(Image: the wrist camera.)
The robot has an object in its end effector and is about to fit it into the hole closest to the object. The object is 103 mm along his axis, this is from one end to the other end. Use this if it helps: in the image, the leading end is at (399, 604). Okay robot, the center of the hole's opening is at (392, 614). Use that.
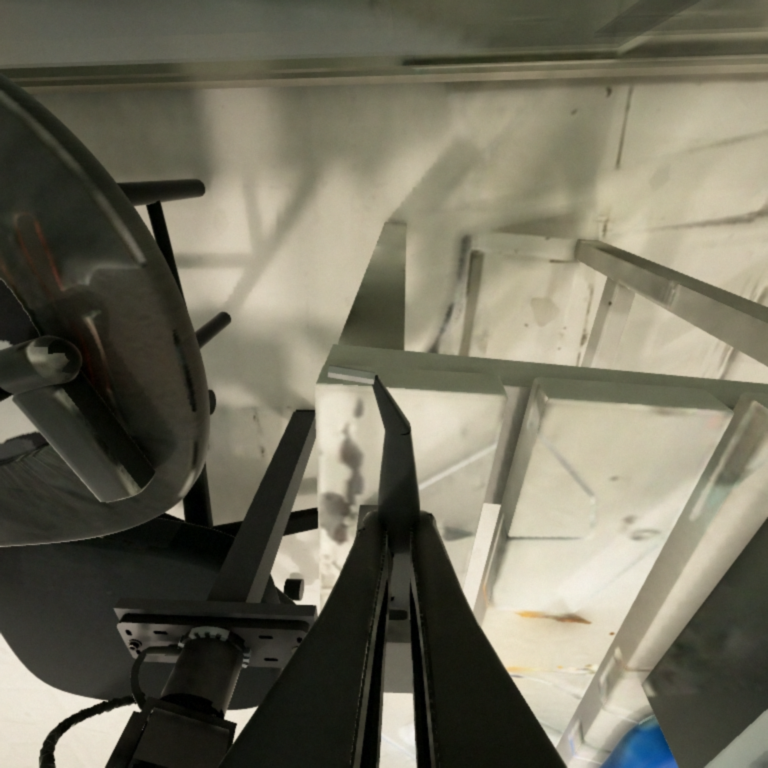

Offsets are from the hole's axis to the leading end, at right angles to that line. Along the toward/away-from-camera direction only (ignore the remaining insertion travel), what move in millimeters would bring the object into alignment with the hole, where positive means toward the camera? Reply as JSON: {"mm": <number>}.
{"mm": 2}
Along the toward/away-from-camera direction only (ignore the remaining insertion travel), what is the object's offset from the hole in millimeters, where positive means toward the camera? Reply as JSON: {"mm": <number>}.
{"mm": -2}
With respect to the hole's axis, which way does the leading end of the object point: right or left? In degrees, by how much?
0.6 degrees right
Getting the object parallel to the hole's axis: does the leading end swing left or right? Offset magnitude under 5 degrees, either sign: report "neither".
neither
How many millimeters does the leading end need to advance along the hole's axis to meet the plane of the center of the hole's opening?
3 mm
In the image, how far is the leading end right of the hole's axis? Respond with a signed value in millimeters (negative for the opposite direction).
2
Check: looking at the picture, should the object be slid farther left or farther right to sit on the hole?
Farther left
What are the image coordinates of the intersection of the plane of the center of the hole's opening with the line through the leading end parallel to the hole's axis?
(400, 609)
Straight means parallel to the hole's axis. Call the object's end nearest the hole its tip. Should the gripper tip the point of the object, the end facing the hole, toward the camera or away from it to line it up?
Toward the camera
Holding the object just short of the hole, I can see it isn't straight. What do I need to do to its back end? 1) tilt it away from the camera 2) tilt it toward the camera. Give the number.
1
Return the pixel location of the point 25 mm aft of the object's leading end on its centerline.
(399, 573)
